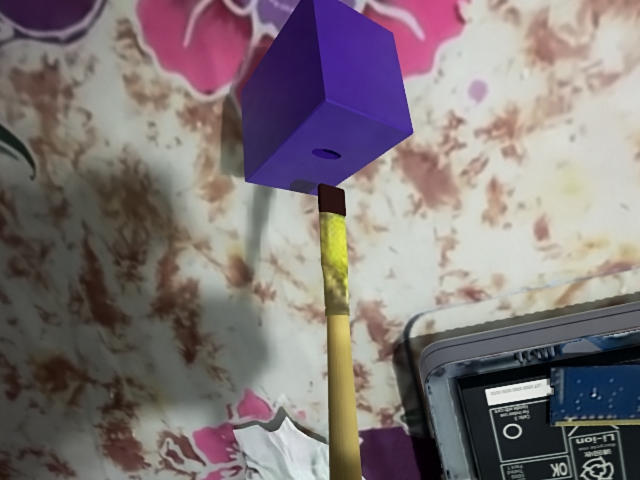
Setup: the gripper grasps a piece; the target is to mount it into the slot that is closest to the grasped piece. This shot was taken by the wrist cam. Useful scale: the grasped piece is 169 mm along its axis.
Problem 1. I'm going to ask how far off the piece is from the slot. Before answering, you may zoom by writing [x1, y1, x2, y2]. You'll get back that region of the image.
[220, 90, 430, 300]
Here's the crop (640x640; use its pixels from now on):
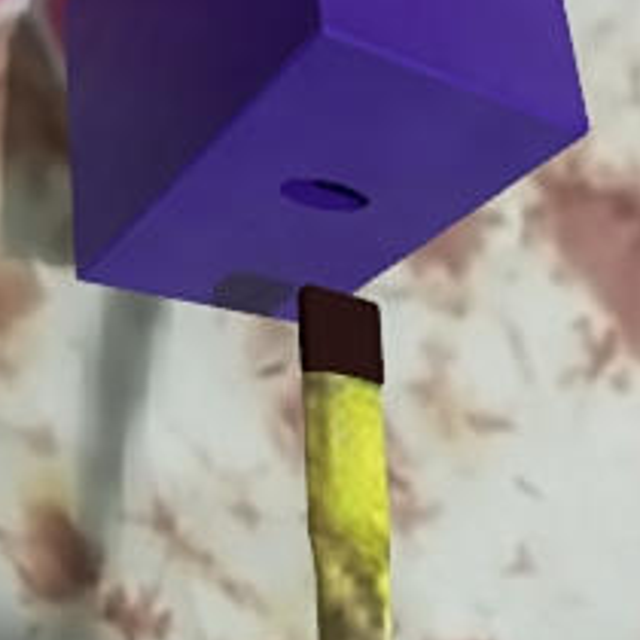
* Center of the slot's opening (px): [324, 195]
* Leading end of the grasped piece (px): [338, 294]
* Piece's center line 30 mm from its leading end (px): [352, 574]
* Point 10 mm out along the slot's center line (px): [334, 280]
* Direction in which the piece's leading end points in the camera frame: [-0.04, -0.95, 0.31]
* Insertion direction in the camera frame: [-0.10, -0.95, 0.29]
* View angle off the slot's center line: 60°
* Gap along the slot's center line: 11.0 mm
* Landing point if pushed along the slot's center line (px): [327, 203]

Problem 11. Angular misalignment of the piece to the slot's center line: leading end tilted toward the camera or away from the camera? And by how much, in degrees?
Away, 1°

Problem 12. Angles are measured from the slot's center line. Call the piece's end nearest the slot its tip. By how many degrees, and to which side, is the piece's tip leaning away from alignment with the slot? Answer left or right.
4 degrees, right
